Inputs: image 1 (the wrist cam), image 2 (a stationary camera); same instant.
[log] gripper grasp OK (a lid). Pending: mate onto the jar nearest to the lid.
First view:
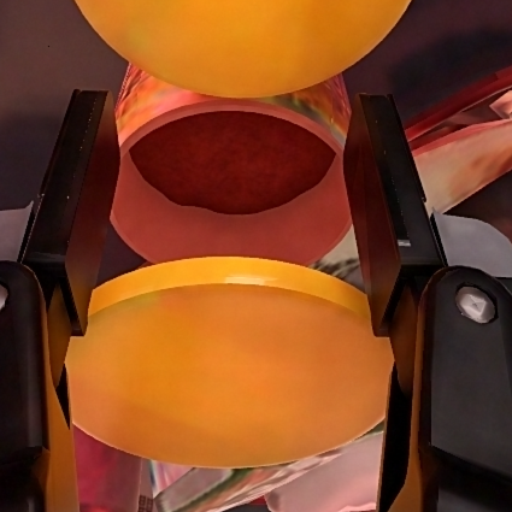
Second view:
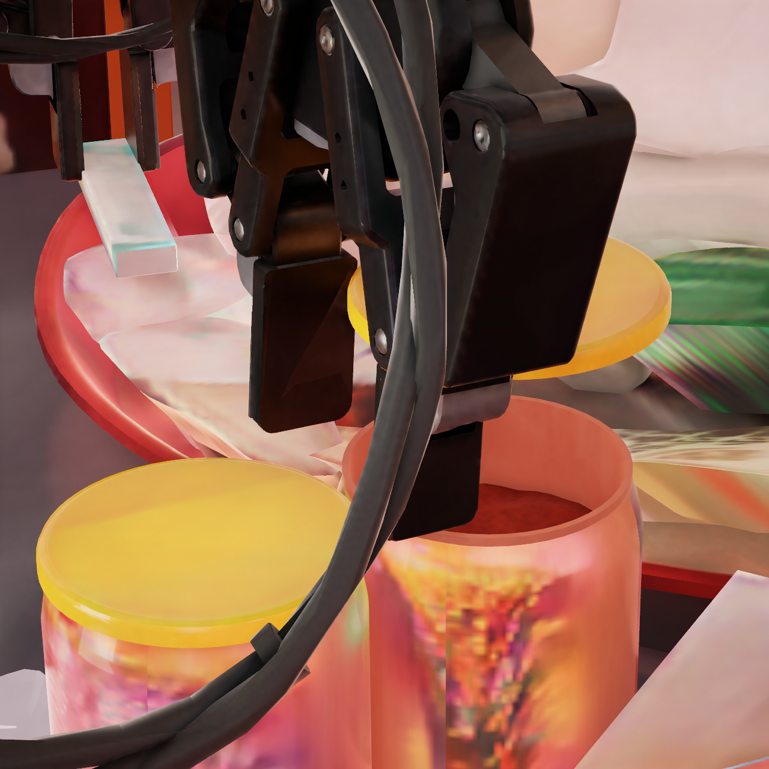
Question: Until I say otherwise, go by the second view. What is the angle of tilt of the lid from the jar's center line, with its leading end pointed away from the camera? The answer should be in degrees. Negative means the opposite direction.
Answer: -1
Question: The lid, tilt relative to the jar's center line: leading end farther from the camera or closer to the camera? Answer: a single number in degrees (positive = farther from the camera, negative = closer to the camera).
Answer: -1
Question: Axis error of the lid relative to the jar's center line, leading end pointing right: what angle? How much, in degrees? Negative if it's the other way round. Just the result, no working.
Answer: 0
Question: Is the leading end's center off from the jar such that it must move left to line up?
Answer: yes
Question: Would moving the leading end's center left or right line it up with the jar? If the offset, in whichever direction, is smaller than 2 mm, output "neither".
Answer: left
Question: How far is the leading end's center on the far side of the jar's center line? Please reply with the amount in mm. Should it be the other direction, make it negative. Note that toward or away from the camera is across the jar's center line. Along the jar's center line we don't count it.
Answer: 2.3
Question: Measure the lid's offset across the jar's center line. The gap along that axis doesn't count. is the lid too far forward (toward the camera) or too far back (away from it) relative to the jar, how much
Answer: too far back, 2.3 mm
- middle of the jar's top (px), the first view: [231, 205]
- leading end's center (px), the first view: [226, 367]
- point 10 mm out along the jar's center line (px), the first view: [231, 239]
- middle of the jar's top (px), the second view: [487, 462]
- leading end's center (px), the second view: [508, 305]
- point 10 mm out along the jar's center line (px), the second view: [487, 421]
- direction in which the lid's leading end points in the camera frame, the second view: [0.02, 0.89, 0.46]
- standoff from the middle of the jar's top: 35.9 mm
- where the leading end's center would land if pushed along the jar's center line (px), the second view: [507, 457]
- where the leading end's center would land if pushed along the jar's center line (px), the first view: [230, 218]
